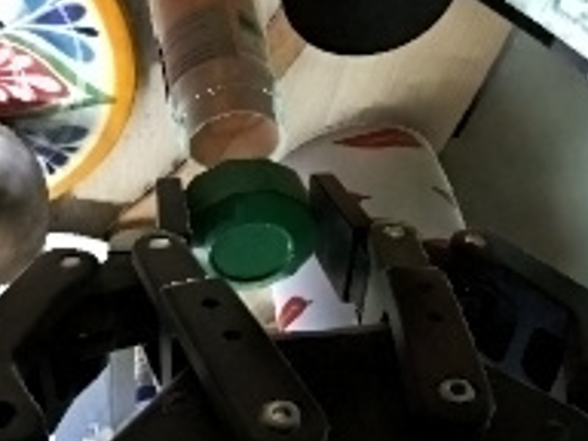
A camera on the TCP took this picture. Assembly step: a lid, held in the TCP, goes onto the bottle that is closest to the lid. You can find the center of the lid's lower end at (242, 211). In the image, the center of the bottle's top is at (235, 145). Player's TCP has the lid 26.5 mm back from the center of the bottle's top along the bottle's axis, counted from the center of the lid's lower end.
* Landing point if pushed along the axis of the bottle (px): (229, 142)
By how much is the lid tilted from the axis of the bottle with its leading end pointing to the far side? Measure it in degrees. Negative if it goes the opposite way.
16
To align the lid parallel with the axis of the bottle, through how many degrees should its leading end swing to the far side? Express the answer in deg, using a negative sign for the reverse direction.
-16
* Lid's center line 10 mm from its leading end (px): (248, 235)
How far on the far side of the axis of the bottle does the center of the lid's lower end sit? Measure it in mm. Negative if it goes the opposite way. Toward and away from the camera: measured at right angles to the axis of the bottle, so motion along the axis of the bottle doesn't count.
-2
